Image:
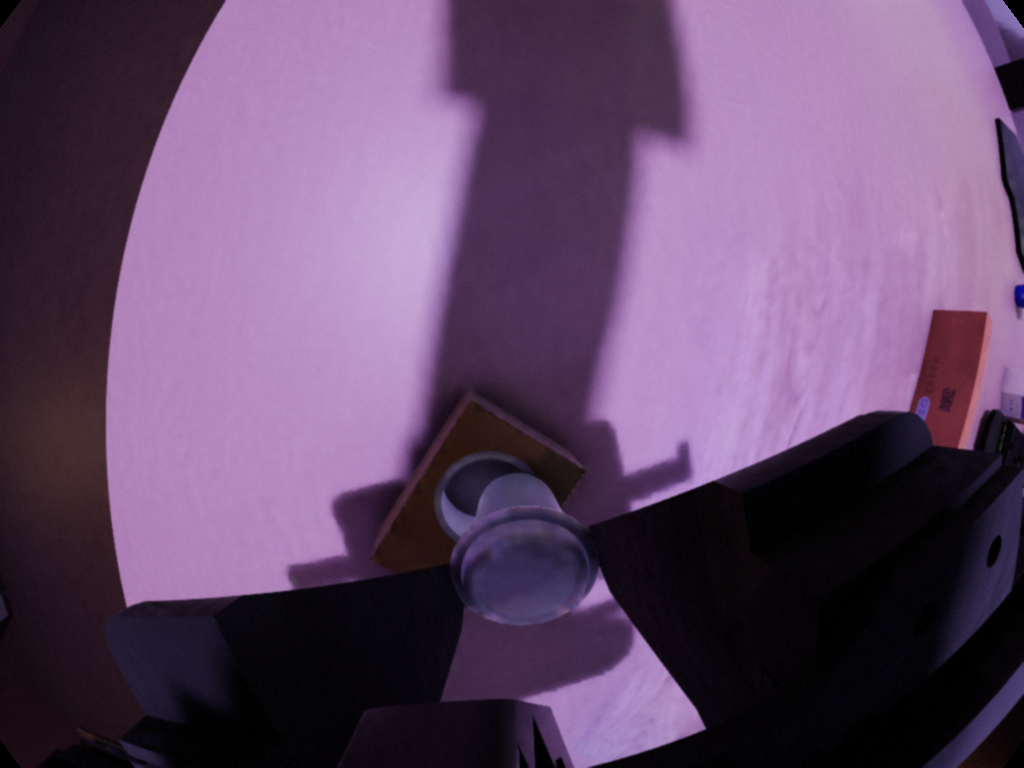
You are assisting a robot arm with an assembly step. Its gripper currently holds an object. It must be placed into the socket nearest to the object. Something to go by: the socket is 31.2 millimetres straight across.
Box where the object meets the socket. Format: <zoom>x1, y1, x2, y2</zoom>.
<zoom>400, 440, 620, 660</zoom>
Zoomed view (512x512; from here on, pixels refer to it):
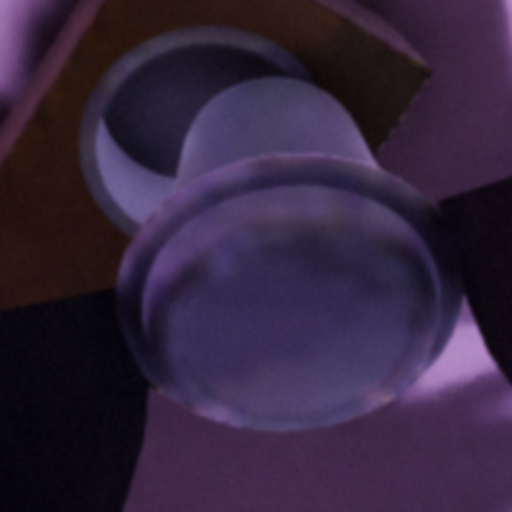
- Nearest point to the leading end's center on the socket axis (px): [207, 151]
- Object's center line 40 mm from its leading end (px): [294, 326]

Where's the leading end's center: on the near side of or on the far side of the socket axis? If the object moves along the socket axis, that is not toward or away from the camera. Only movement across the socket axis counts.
Far side

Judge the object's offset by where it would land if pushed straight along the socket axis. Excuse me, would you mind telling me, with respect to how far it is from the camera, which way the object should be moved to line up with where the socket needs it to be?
Nearer the camera
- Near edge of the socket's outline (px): [176, 47]
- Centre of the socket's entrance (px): [206, 146]

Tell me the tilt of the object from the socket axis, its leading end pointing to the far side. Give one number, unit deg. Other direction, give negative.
-3

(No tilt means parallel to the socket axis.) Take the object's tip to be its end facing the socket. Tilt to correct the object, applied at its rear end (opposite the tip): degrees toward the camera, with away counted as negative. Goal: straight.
3°
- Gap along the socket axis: 1.5 mm
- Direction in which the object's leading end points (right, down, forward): [-0.05, -0.22, 0.98]

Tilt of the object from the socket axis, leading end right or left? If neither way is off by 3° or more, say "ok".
Right
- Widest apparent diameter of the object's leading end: 173 px
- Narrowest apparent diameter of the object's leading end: 149 px
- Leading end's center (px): [271, 151]
